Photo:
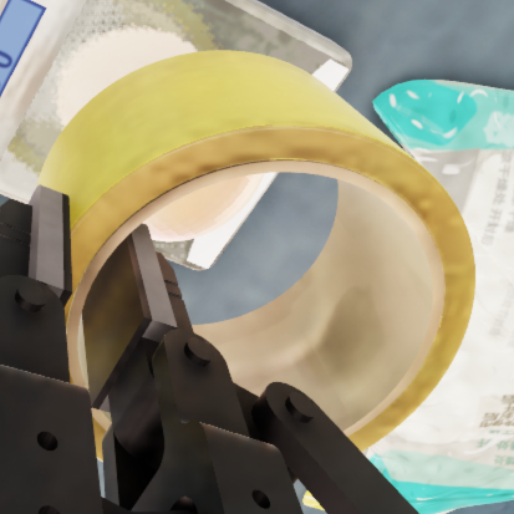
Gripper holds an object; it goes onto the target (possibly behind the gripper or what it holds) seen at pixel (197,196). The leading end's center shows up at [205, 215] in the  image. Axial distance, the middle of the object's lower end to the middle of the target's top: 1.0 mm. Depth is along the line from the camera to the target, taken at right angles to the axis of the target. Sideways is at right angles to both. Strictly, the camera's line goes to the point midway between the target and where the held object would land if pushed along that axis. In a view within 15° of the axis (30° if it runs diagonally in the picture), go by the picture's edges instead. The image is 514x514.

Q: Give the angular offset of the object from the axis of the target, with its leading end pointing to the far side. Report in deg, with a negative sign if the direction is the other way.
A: 0.9

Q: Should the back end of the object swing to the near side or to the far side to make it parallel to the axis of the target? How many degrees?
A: far side, 0.9°

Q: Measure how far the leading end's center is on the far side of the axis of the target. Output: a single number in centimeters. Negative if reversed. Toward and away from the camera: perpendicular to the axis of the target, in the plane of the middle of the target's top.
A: 0.64

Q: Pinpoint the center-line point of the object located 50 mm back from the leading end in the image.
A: [255, 327]

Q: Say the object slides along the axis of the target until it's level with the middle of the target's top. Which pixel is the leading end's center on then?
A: [204, 213]

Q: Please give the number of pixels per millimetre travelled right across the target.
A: 3.4

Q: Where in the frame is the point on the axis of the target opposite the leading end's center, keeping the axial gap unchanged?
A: [198, 198]

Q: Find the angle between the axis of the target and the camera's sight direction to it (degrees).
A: 32.5°
